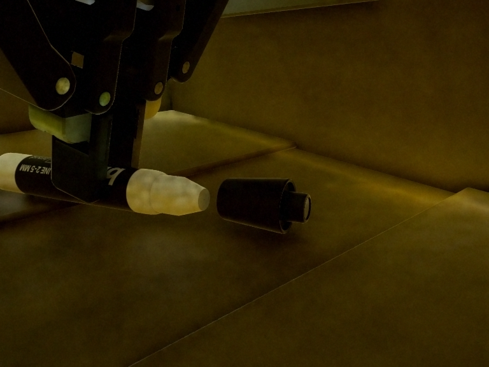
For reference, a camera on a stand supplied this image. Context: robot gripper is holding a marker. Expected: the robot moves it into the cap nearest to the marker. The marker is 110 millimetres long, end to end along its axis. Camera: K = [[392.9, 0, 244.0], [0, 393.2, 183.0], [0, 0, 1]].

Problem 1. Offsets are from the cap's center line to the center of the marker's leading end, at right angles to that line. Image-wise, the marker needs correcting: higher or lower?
Higher

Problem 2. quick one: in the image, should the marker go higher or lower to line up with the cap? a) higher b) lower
a

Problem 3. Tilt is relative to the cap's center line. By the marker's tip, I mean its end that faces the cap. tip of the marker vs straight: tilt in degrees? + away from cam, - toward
-2°

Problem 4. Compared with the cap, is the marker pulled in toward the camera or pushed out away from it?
Pulled in

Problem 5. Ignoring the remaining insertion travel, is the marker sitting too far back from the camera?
No.

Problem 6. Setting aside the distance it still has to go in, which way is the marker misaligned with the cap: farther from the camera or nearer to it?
Nearer
